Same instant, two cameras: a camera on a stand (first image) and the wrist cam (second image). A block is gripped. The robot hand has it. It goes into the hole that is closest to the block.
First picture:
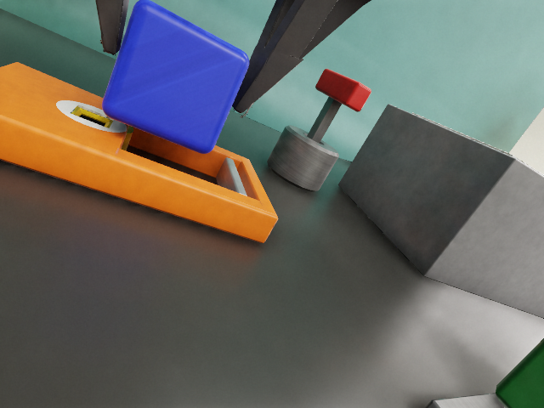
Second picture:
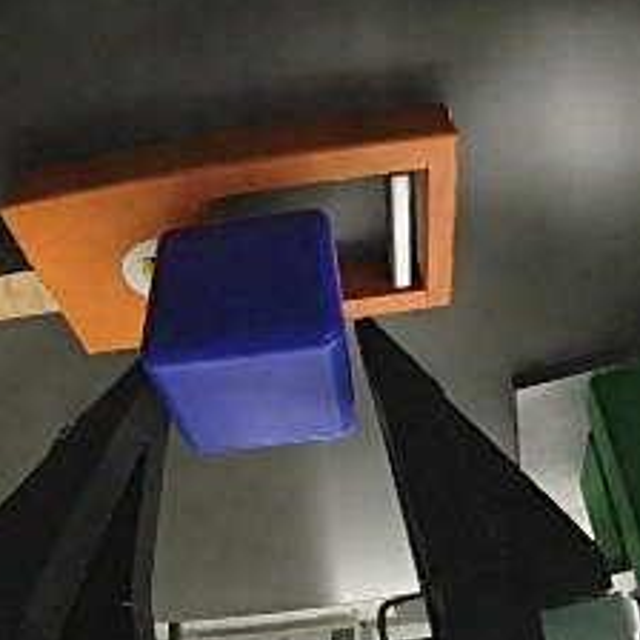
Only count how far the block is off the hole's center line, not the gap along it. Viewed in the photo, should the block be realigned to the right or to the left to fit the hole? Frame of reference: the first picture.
Right
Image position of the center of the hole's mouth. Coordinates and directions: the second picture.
(321, 249)
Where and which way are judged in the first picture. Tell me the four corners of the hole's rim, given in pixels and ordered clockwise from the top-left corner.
(132, 115), (241, 160), (259, 200), (118, 147)
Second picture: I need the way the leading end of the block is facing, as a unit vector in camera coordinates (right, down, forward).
[-0.06, -0.73, 0.68]
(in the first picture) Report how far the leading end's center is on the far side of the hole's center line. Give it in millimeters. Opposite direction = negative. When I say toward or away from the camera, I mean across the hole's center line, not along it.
-0.9
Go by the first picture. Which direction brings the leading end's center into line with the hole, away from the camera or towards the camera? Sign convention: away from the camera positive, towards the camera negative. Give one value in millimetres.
0.9
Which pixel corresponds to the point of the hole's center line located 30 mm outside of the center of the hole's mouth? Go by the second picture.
(332, 344)
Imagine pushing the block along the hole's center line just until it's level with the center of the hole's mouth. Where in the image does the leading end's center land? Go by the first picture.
(153, 139)
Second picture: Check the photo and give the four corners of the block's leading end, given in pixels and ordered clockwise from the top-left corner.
(159, 226), (324, 201), (340, 311), (198, 329)
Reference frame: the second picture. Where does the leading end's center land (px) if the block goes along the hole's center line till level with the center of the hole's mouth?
(255, 255)
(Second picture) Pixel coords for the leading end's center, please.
(255, 271)
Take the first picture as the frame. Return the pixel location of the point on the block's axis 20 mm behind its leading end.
(175, 80)
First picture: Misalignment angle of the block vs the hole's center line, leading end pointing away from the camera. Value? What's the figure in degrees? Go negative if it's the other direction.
-4
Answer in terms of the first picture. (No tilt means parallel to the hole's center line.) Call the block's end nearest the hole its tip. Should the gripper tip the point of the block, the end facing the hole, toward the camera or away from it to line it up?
Away from it
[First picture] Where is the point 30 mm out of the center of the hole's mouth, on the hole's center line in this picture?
(221, 90)
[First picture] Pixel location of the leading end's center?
(157, 127)
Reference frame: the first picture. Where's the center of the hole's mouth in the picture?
(192, 155)
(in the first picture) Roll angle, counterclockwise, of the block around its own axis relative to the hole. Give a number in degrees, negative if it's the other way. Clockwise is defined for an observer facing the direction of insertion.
0
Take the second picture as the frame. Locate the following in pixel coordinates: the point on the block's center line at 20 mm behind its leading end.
(255, 331)
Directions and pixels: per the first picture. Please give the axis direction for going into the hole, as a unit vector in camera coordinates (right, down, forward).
[-0.46, 0.83, 0.32]
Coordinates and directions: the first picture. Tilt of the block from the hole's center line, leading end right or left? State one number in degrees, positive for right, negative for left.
1
